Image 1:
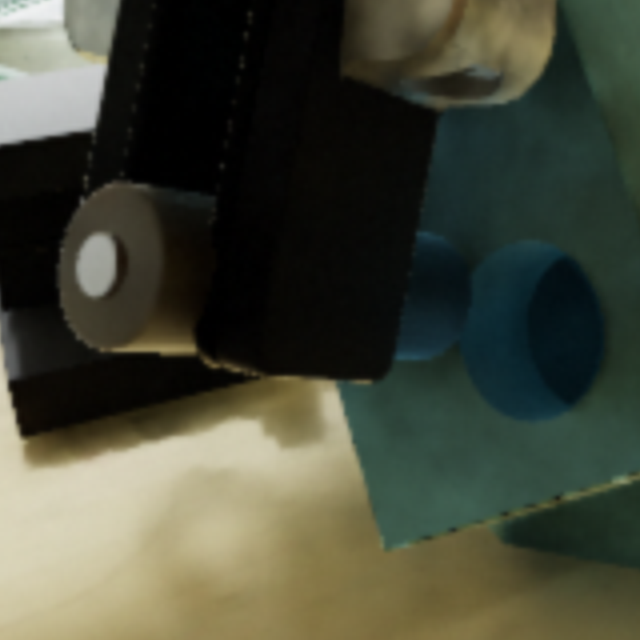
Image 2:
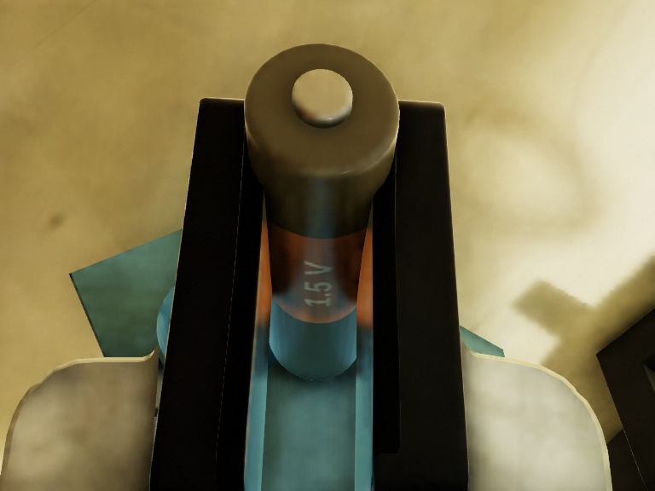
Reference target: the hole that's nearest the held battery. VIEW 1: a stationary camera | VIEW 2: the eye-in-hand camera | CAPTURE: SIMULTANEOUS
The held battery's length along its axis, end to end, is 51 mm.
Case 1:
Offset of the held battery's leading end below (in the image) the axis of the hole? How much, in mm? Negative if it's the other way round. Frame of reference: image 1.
-3.9

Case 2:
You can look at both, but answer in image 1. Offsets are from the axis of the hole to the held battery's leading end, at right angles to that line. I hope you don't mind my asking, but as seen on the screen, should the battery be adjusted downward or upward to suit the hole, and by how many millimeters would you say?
Downward, 3.9 mm

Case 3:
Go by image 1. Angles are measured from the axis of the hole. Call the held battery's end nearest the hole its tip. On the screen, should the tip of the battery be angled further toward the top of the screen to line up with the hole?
Yes

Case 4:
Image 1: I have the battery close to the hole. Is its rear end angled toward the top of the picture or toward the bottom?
Top

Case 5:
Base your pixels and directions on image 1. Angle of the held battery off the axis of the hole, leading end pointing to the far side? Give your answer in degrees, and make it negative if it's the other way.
1

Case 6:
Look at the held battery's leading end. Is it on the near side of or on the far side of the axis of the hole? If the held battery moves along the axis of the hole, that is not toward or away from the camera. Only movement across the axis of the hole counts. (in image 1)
Far side

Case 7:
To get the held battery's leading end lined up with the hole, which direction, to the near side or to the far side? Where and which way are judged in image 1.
Near side
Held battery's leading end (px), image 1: [427, 297]
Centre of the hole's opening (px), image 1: [528, 331]
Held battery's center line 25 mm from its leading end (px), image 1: [285, 273]
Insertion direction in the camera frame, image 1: [0.62, -0.13, 0.78]
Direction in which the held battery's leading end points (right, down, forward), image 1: [0.61, -0.04, 0.79]
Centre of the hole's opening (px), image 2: [221, 323]
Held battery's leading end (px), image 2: [315, 334]
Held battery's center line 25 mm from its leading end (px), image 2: [323, 253]
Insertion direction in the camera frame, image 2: [-0.05, 0.55, 0.83]
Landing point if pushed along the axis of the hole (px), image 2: [314, 336]
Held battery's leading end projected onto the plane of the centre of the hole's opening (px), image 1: [429, 297]
